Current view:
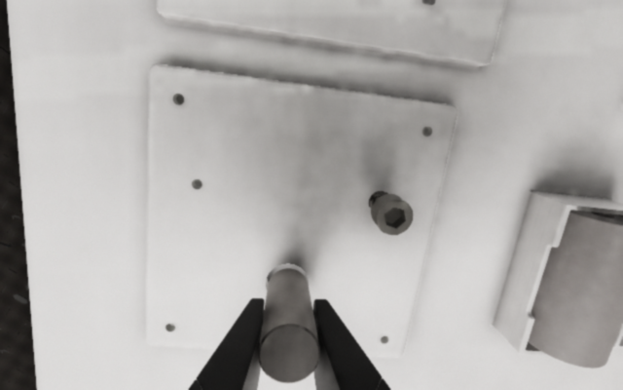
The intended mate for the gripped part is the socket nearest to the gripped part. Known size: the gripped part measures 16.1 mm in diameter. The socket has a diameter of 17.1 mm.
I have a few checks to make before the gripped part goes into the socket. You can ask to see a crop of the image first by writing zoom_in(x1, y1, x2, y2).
zoom_in(190, 210, 370, 390)
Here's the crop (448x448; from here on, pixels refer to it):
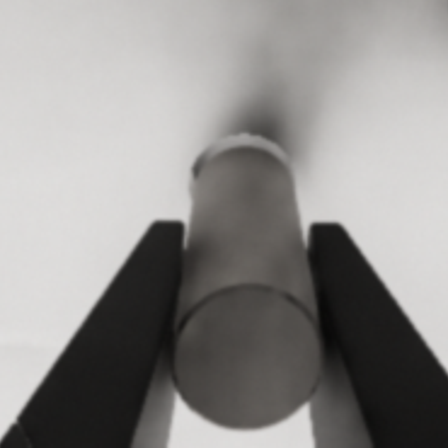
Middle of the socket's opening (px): [242, 183]
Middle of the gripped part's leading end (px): [244, 194]
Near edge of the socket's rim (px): [240, 134]
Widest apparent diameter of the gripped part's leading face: 101 px
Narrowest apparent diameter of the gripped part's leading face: 97 px
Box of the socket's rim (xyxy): [190, 135, 295, 230]
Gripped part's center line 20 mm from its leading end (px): [245, 245]
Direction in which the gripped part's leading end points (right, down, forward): [-0.07, -0.09, 0.99]
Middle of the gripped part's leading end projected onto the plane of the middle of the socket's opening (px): [243, 183]

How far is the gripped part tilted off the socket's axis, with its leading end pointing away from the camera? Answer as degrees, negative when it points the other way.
9.9

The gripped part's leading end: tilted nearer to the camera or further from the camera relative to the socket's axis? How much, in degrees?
9.9° further

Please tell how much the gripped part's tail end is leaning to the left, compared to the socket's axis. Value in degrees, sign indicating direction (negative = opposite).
0.4

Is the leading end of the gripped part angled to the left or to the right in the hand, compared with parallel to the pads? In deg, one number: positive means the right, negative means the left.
0.6
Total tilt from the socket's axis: 9.9°
